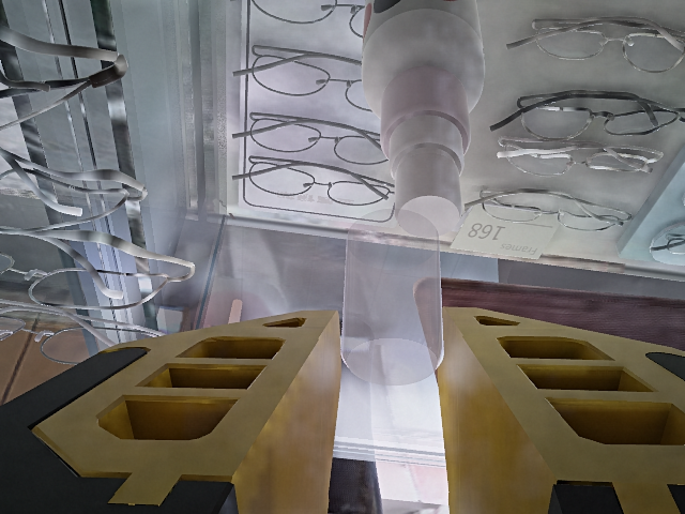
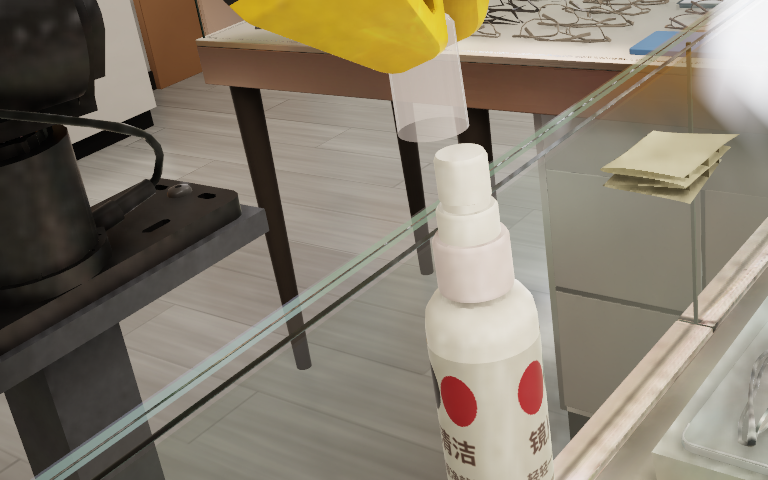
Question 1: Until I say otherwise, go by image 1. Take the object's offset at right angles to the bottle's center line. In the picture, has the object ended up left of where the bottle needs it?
Yes
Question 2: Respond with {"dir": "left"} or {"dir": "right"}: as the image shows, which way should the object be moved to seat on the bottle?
{"dir": "right"}
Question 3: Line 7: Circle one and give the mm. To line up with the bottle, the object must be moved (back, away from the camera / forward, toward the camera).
Back, away from the camera, 2.9 mm
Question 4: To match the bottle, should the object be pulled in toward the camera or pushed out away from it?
Pushed out
